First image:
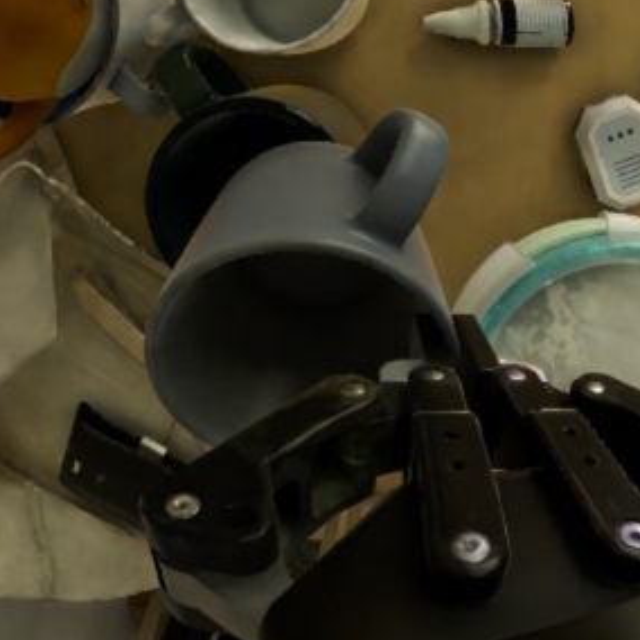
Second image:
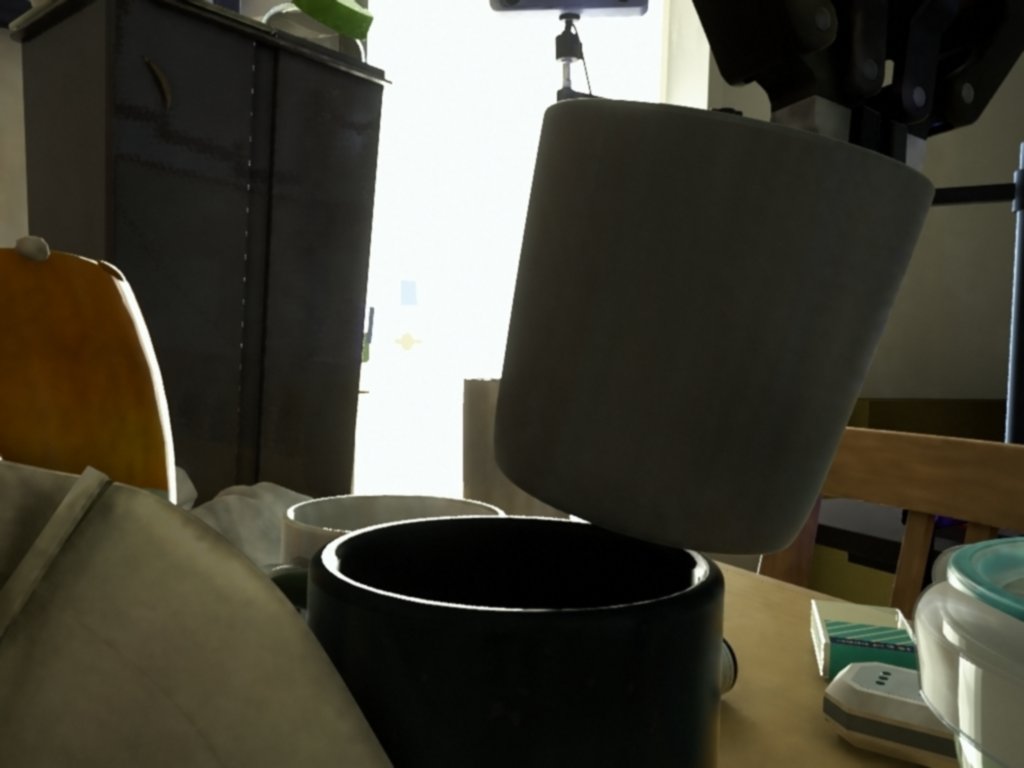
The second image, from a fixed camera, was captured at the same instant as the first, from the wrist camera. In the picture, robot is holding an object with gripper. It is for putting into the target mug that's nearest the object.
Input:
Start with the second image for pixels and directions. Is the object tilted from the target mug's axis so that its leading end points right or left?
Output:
Left
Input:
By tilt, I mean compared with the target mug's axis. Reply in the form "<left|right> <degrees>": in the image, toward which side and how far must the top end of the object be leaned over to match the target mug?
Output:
left 12
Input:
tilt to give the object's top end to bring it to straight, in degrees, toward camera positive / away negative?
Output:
-7°
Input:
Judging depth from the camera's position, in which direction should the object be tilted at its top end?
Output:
Away from the camera's position
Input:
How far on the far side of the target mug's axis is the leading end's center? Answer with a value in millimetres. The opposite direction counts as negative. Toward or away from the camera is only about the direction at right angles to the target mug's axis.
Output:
14
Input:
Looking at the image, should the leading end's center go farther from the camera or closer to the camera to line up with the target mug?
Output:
Closer
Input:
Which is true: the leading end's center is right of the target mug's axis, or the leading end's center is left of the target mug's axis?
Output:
Right
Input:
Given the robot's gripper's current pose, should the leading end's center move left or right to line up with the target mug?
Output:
Left
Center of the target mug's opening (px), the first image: (244, 208)
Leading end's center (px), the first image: (314, 229)
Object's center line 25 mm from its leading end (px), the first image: (311, 263)
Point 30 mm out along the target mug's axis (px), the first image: (222, 229)
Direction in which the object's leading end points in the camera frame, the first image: [-0.01, -0.65, 0.76]
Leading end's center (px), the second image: (640, 492)
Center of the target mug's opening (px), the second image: (516, 553)
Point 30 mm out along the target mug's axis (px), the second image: (520, 426)
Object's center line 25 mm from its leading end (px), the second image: (666, 396)
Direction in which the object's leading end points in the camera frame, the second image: [-0.23, 0.96, 0.17]
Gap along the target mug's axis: 14 mm
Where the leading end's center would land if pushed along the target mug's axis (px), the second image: (637, 546)
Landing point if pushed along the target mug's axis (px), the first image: (319, 219)
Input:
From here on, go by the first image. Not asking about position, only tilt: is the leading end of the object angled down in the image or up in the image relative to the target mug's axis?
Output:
Up
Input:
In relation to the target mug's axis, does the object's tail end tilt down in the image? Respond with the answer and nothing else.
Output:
Yes
